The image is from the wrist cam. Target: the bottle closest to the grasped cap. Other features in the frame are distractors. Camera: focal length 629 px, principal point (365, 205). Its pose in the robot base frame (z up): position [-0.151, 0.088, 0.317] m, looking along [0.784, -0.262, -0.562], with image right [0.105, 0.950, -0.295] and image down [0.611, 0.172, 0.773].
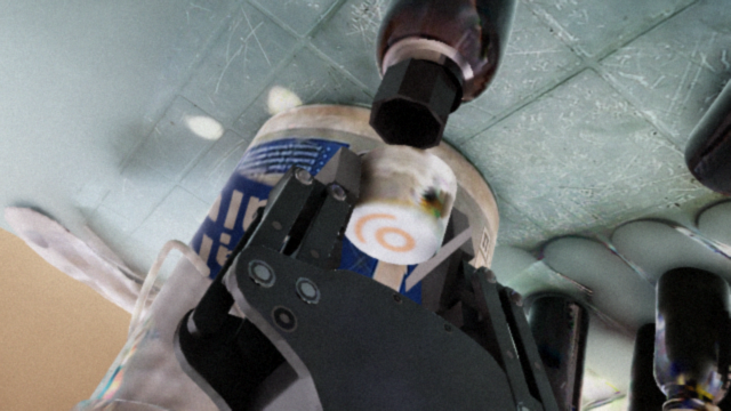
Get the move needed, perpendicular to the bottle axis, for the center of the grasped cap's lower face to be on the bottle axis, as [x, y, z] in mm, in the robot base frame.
[0.0, -6.1, 0.0]
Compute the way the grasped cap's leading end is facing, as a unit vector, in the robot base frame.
[0.00, -0.03, -1.00]
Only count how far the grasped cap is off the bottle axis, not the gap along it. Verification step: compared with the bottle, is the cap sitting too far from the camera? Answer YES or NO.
NO
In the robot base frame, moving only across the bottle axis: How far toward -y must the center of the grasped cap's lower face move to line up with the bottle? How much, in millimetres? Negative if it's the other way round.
+6.1
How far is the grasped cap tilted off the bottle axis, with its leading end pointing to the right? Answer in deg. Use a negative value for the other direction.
-2
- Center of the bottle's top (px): (406, 124)
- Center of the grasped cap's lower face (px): (406, 180)
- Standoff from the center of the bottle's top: 23.1 mm
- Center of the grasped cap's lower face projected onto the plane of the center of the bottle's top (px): (424, 127)
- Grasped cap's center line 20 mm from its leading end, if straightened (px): (388, 233)
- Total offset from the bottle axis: 6.1 mm
